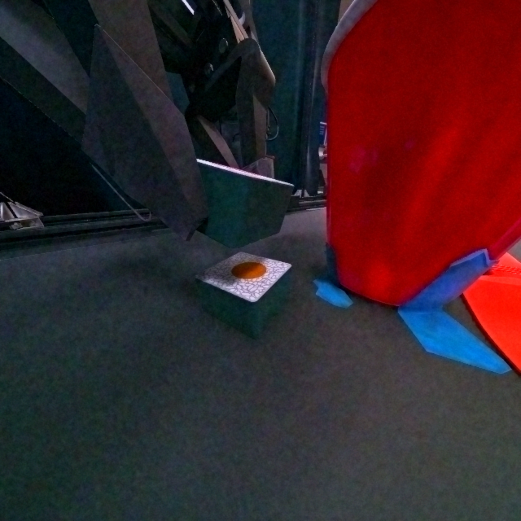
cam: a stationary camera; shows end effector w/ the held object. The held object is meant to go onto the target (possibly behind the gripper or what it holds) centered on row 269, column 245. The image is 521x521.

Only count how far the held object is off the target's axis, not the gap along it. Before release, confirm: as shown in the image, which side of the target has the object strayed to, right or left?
Left

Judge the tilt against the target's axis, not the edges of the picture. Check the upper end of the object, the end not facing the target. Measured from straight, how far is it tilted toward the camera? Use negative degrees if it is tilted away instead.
6°

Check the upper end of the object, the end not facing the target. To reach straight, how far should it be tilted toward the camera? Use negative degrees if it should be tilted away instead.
-6°

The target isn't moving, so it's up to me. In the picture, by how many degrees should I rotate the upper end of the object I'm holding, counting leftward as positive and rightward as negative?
15°

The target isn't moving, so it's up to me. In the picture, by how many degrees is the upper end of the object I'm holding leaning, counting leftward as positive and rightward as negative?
-15°

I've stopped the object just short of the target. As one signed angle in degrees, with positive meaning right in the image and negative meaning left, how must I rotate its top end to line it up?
-15°
